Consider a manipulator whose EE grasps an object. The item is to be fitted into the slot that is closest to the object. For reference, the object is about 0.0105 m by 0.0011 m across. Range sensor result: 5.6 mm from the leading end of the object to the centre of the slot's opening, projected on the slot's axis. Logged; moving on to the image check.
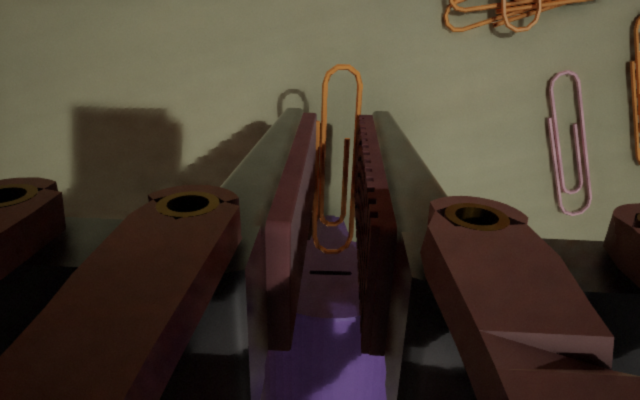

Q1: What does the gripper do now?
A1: Twist the object 4° clockwise, as seen from its rear end. Then guide it straight in.
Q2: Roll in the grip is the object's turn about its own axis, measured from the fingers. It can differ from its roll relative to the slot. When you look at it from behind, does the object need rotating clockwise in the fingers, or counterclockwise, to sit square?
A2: clockwise
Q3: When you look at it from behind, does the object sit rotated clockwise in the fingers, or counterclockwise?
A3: counterclockwise
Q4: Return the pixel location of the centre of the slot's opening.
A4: (330, 272)
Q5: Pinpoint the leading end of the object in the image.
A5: (331, 253)
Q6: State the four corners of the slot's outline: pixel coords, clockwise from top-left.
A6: (309, 270), (351, 271), (352, 275), (308, 274)
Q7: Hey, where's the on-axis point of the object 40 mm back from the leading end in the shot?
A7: (338, 97)
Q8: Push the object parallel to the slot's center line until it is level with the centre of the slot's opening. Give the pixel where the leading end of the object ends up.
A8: (331, 272)
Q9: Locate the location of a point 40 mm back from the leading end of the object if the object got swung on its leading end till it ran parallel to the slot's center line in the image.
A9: (336, 96)
